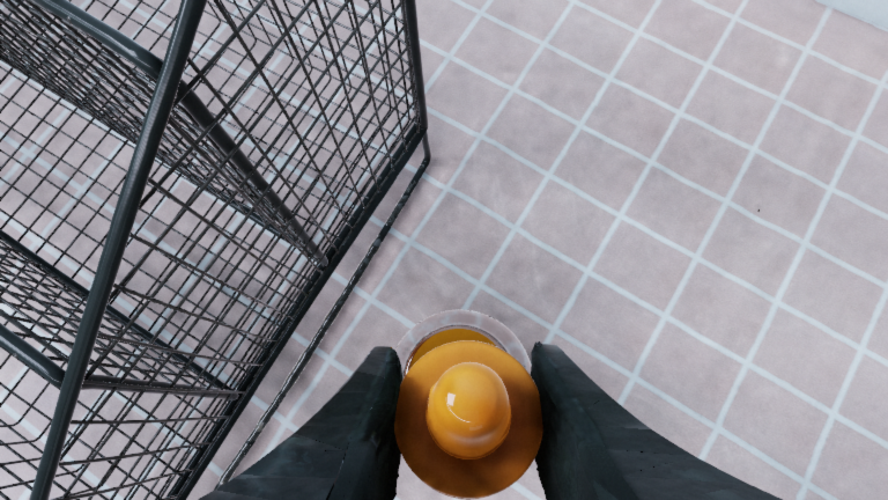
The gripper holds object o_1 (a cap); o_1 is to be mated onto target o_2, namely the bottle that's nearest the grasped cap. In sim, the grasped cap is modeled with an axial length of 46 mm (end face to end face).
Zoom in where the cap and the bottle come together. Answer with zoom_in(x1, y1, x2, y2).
zoom_in(330, 230, 600, 500)
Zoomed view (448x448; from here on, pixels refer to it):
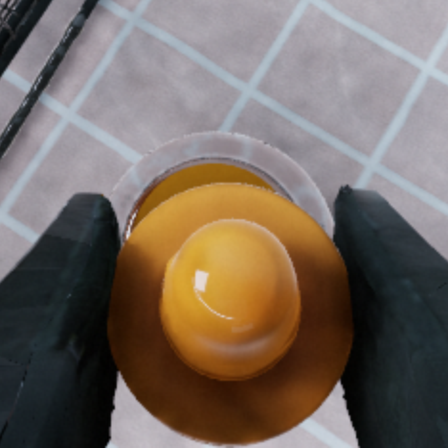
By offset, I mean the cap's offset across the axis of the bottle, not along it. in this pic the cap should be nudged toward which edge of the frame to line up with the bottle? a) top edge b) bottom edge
a
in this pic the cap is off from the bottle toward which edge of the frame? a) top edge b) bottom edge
b
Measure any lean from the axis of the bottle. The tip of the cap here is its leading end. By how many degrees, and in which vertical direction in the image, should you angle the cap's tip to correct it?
8° up
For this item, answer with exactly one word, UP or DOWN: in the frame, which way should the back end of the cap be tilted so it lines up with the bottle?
DOWN
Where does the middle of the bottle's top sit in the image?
(213, 248)
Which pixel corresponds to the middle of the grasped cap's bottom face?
(227, 320)
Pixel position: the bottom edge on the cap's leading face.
(229, 446)
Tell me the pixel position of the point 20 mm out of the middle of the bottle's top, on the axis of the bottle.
(212, 244)
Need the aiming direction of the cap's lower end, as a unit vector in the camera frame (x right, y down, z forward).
[0.03, 0.39, 0.92]
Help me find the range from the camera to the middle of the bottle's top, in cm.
13.2 cm
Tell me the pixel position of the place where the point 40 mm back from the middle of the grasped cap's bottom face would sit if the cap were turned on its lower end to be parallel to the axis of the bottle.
(230, 344)
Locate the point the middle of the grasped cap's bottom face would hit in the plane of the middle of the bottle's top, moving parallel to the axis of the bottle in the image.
(227, 317)
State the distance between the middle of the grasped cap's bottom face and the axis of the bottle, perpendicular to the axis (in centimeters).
1.0 cm
